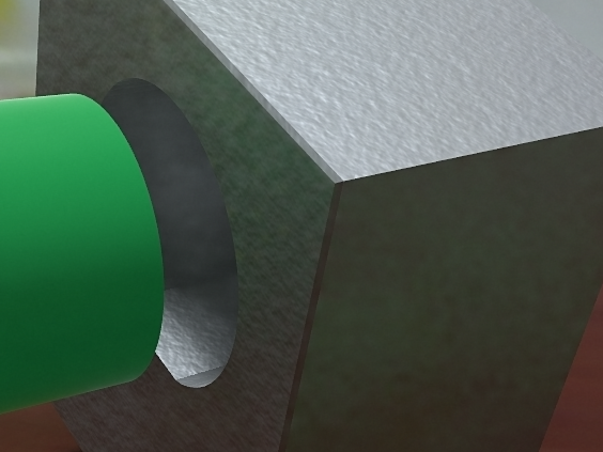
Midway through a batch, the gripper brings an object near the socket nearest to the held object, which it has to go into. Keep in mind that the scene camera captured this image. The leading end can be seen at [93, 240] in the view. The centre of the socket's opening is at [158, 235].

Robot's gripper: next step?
Swing the object's back end 2.2° toward the bottom of the picture, pivoting on its leading end. Then slide it straight in.
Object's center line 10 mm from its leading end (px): [24, 252]
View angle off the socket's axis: 66.6°
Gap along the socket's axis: 10 mm
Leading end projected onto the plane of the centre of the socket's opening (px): [160, 225]
